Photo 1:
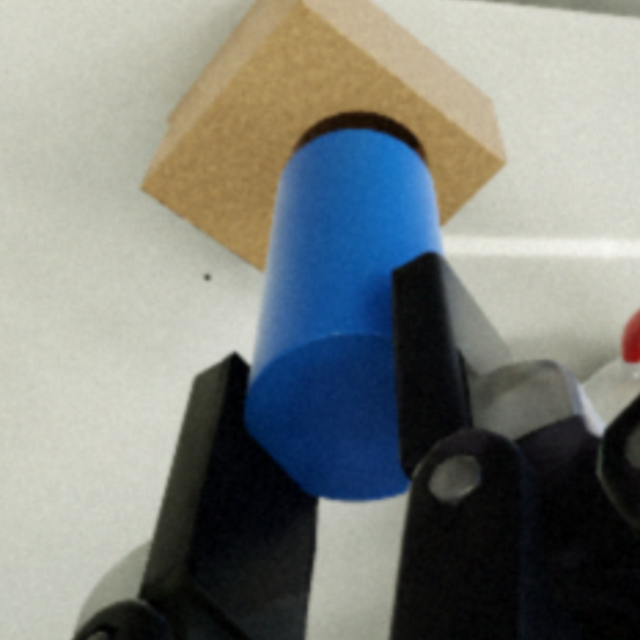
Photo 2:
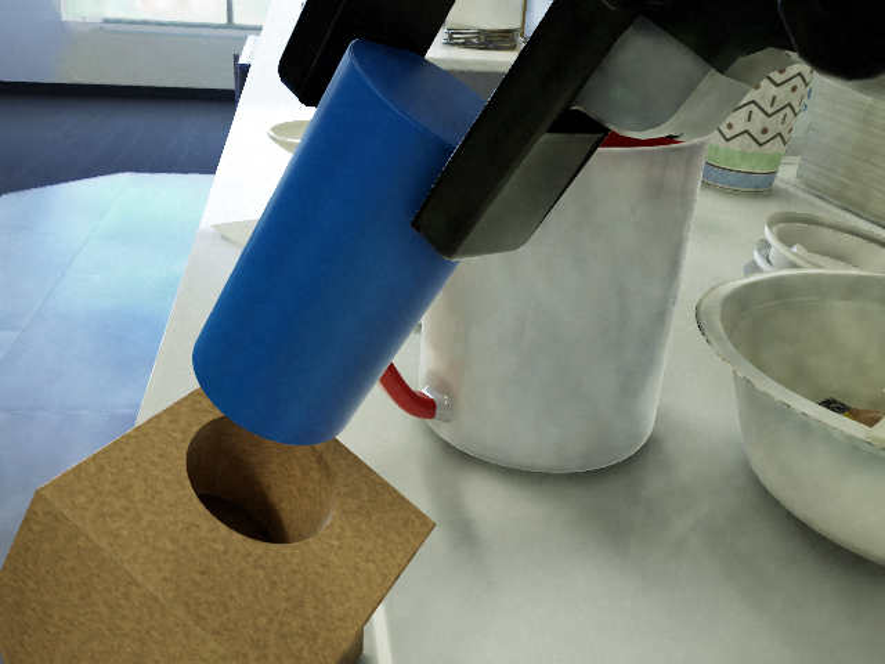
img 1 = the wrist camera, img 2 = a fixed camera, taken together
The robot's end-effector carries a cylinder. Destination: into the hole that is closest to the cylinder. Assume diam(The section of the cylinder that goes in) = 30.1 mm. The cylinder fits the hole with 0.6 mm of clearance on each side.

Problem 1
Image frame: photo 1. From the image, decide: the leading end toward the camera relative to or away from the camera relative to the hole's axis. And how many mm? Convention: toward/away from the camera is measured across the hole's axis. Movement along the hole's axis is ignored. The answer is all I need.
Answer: 8.9 mm toward
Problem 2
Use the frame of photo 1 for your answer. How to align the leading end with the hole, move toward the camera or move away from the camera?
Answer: Away
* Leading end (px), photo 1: [355, 199]
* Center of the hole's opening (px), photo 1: [358, 177]
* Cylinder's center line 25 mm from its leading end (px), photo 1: [355, 277]
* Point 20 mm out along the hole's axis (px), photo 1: [356, 226]
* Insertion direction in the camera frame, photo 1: [-0.01, -0.42, 0.91]
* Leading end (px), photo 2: [274, 380]
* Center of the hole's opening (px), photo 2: [264, 475]
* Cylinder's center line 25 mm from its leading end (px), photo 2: [339, 276]
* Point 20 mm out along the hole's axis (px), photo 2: [308, 410]
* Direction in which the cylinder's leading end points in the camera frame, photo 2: [-0.52, 0.70, 0.49]
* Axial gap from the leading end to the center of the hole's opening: 25.1 mm
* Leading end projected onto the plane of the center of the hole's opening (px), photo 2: [221, 466]
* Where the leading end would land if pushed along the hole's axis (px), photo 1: [358, 140]
